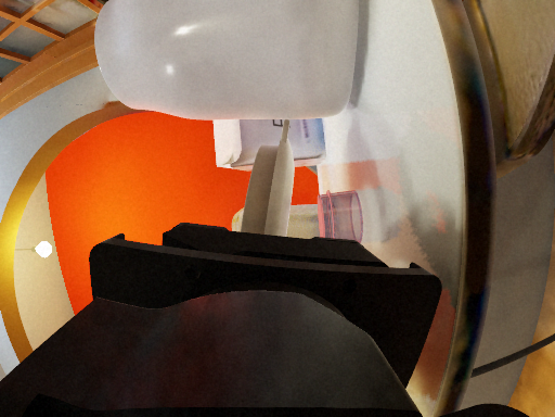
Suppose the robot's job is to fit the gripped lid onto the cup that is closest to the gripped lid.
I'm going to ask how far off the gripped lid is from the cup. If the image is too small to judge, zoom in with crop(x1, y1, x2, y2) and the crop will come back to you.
crop(170, 110, 370, 310)
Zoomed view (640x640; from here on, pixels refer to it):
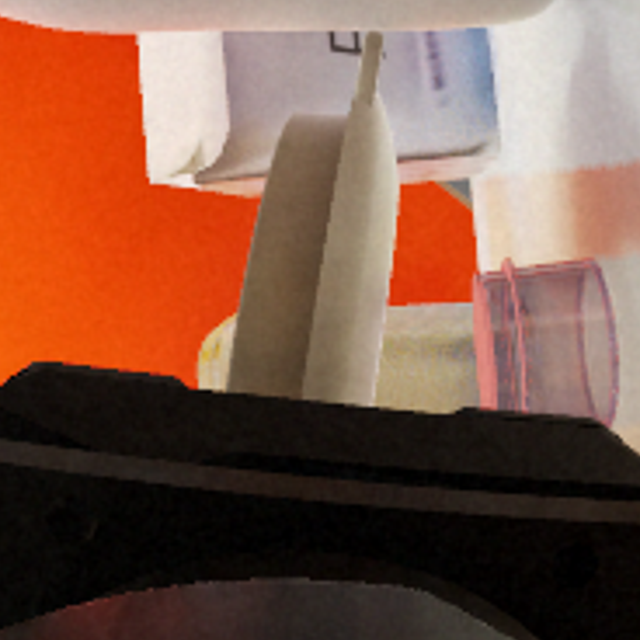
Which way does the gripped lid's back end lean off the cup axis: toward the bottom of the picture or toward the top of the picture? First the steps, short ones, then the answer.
Leading end at (367,385)
20 mm back along its center line: (284,373)
If it were straight, that would be at (285,392)
The difference has a component of 19.1 px toward the top of the picture
At about 4.14 px/mm, that's 19.1 / 4.14 = 4.6 mm
Its back end leans asin(4.6 / 20) = 13° that way, so its leading end points toward the bottom of the picture
=> up
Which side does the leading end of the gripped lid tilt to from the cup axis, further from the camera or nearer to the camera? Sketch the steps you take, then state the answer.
If it were straight, the gripped lid would be seen about 93° from end-on
It's seen about 88° from end-on
Its back end leans 93 - 88 = 5° nearer to the camera, so its leading end points further from the camera
=> further
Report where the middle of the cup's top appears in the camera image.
(481,355)
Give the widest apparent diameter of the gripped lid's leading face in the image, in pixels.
459
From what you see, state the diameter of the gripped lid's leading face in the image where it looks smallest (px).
15
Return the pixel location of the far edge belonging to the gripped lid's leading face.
(362,380)
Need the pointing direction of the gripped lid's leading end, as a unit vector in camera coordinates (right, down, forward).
[0.99, 0.15, -0.01]
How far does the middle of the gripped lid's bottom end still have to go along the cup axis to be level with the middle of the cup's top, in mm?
28.1 mm
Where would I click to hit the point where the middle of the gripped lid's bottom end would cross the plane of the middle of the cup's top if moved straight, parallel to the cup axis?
(484,374)
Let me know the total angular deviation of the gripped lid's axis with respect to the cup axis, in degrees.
14
